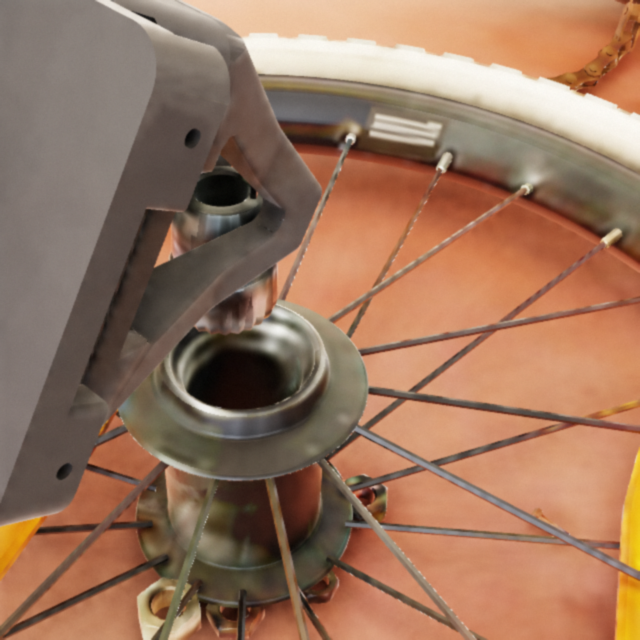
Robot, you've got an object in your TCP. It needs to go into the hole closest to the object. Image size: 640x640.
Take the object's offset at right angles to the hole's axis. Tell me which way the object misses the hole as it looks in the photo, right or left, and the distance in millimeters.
Left, 3.8 millimeters

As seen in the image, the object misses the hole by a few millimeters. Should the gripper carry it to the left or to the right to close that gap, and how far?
To the right, 3.8 mm

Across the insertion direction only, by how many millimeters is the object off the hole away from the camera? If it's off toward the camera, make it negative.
+1.3 mm
